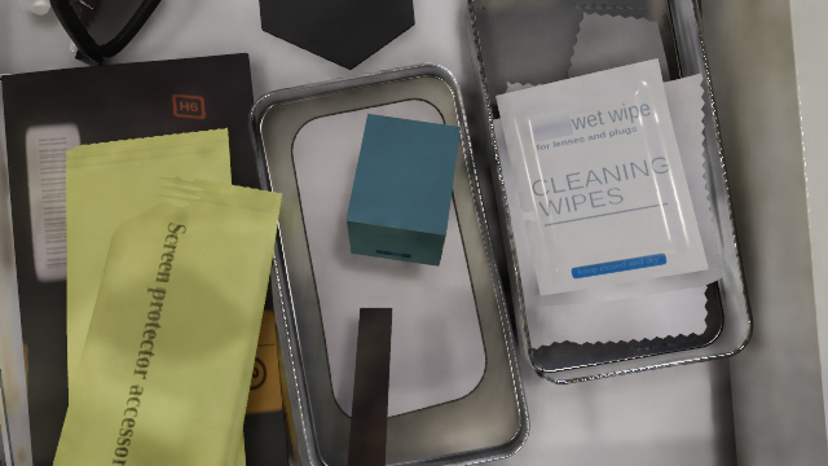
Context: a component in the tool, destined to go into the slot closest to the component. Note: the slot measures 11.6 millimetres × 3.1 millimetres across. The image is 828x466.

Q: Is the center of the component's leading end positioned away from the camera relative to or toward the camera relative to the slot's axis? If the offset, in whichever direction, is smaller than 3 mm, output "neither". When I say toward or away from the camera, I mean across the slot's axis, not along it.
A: Away
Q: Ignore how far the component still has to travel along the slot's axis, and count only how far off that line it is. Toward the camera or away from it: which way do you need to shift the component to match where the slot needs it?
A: Toward
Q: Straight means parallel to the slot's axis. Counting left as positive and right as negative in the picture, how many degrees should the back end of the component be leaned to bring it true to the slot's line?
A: 6°
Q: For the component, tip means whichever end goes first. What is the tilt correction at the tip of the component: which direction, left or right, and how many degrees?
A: Right, 6°
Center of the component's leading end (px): [376, 307]
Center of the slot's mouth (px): [393, 254]
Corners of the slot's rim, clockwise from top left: [376, 249], [411, 254], [411, 258], [376, 253]
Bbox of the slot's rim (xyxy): [376, 249, 411, 258]
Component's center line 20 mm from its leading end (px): [372, 370]
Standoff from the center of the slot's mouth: 17.0 mm
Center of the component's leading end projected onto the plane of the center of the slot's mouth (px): [384, 259]
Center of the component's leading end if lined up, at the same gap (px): [385, 304]
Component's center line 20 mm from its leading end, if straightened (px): [365, 369]
